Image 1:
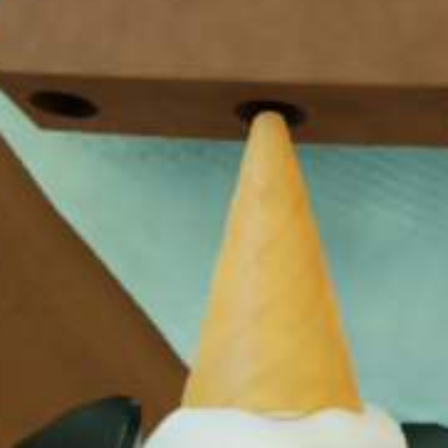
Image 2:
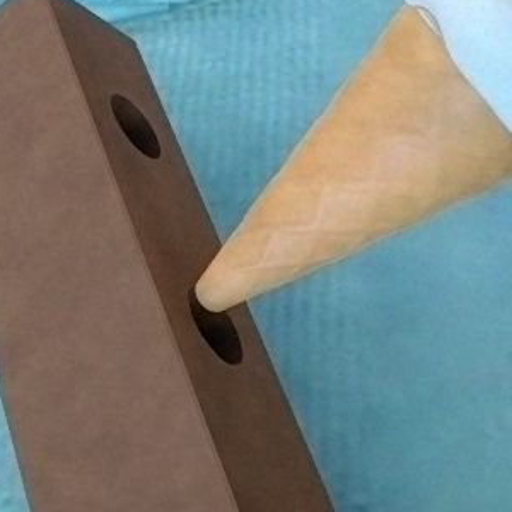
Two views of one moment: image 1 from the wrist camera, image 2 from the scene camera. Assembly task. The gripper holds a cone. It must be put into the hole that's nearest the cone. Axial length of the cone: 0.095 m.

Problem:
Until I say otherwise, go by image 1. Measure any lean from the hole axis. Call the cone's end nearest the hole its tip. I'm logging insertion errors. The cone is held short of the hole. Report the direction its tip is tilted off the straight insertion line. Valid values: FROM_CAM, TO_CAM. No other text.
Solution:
FROM_CAM

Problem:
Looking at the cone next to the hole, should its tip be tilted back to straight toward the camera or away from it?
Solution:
Its tip should be tilted back toward the camera.

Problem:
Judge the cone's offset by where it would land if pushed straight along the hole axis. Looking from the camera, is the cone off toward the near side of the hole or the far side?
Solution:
Near side

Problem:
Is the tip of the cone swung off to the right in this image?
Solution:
No.

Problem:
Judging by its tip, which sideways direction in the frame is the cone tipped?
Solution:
Left

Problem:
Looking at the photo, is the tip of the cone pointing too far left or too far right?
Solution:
It's pointing too far left.
